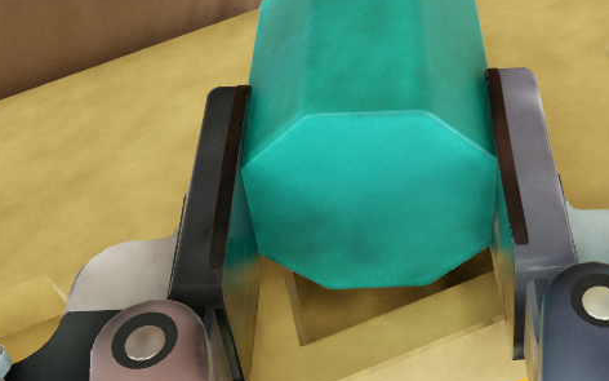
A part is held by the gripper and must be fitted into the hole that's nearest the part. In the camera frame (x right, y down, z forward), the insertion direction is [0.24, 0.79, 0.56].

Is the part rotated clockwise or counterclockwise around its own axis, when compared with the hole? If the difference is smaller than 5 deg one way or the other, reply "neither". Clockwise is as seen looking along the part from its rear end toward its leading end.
Clockwise

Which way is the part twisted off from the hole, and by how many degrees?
Clockwise, 15°

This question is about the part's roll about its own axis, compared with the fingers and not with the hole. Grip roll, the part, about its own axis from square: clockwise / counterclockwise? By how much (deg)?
Clockwise, 1 deg

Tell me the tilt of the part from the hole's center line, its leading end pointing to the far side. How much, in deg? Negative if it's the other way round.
+8

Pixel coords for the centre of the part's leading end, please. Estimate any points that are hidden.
[375, 189]

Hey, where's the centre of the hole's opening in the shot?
[384, 210]

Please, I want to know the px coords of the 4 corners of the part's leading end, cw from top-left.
[326, 112], [421, 108], [437, 286], [318, 290]

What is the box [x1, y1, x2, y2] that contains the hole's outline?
[261, 105, 537, 347]

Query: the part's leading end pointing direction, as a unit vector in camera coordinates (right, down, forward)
[0.01, 0.76, 0.65]

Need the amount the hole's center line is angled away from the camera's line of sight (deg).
48 deg

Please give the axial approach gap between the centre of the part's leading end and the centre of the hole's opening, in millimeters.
4.9 mm

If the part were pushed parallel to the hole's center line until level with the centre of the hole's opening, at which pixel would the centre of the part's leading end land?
[382, 209]
